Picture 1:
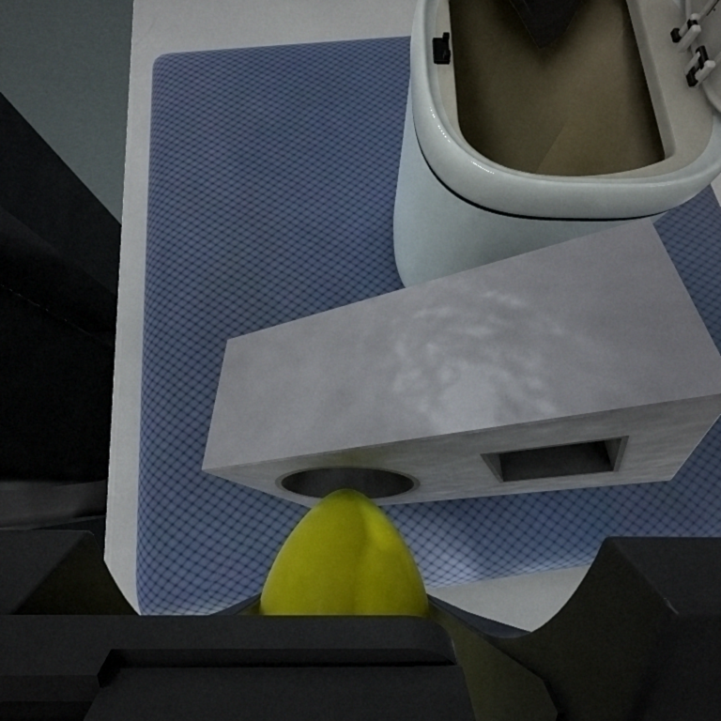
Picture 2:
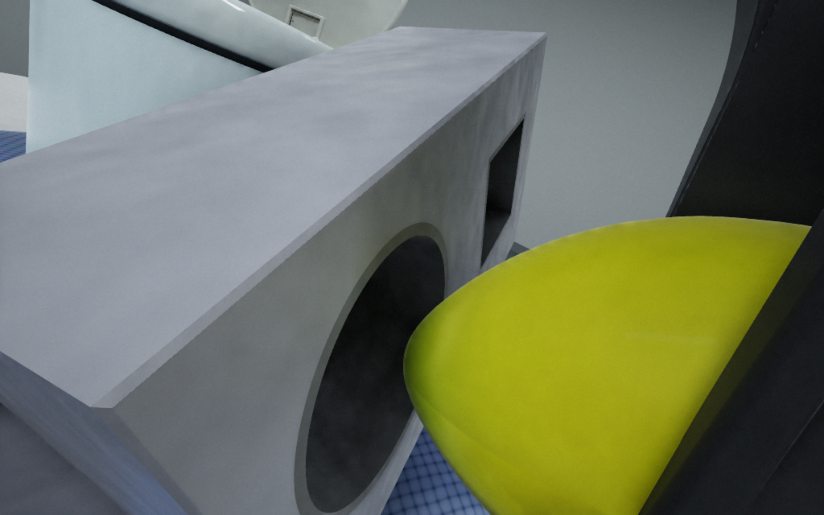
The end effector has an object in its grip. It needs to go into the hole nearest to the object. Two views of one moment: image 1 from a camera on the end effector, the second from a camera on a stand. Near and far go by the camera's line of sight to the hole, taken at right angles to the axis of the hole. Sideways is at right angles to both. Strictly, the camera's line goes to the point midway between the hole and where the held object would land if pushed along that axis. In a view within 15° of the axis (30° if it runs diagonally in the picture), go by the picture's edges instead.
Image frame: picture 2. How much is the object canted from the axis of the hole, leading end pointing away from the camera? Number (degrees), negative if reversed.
5
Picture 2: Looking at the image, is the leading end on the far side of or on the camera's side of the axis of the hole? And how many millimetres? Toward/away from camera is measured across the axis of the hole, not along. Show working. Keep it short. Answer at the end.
Picture 2: leading end at (408, 355), hole at (393, 366)
Picture 1: leading end at (346, 491), hole at (347, 485)
Let g be the gap along the axis, d the offset away from picture 2's camera, and s the offset downward in picture 2
s ≈ -3.0 mm
In picture 2 it looks 2.0 mm out along the axis: 0.95 g + 0.33 d + 0.01 s = 2.0
In picture 1 it looks -0.4 mm across the axis (right is positive): 0.87 d - 0.49 s = -0.4
Solving: g = 2.9 mm, d = -2.1 mm
Answer: 2.1 mm to the camera's side
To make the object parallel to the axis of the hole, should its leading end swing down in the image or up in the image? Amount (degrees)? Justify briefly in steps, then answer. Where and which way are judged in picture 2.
Leading end at (408, 355)
30 mm back along its center line: (578, 388)
If it were straight, that would be at (572, 416)
The difference has a component of 27.9 px up in the image
At about 6.32 px/mm, that's 27.9 / 6.32 = 4.4 mm
Its back end leans asin(4.4 / 30) = 8° that way, so its leading end points down in the image
Answer: 8° up
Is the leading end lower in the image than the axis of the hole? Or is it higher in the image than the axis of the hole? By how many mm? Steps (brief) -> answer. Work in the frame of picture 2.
Leading end at (408, 355), hole at (393, 366)
Gap along the axis ≈ 2.8 mm
Pushed straight in, it lands at (395, 350)
Its miss has a component of 15.7 px up in the image
Scale that way ≈ 5.3 px/mm
Offset = 15.7 / 5.3 = 3.0 mm
Answer: 3.0 mm higher
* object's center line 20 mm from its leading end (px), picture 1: (345, 545)
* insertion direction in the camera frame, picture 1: [0.00, -0.86, 0.50]
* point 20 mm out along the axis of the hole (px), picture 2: (492, 405)
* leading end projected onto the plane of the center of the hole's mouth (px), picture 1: (346, 483)
